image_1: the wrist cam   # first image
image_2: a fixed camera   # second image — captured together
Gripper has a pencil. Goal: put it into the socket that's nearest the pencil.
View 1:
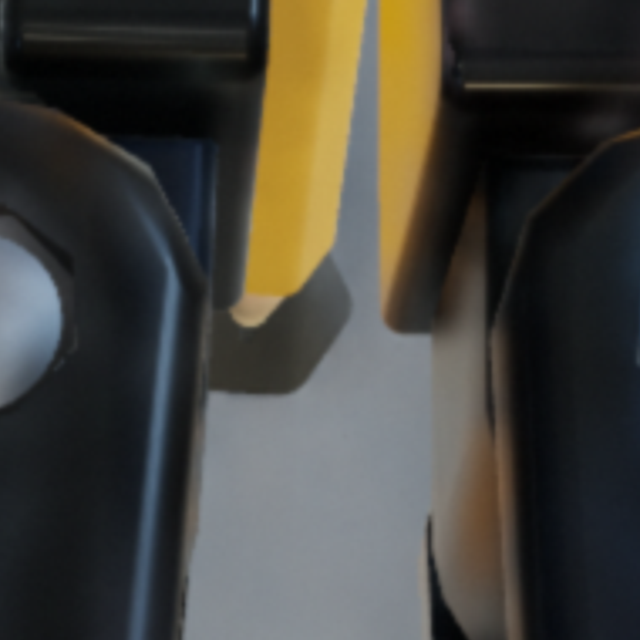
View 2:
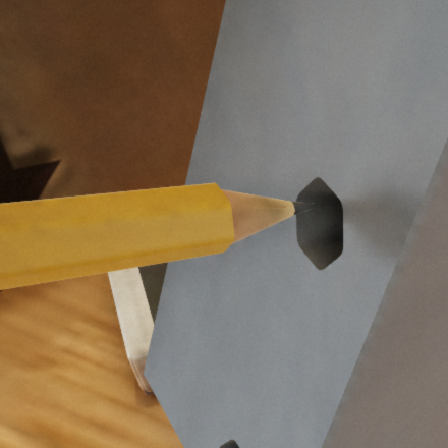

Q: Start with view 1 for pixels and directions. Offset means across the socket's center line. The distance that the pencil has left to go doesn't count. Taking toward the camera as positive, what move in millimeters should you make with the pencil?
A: -2.9 mm

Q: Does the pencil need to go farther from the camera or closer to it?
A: Farther from the camera, by 2.9 mm.

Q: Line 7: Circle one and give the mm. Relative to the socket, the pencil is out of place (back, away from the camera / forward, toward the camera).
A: Forward, toward the camera, 2.9 mm

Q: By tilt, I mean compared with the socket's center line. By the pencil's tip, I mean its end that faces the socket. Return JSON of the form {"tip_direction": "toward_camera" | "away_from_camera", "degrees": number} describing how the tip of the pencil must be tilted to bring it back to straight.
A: {"tip_direction": "away_from_camera", "degrees": 4}
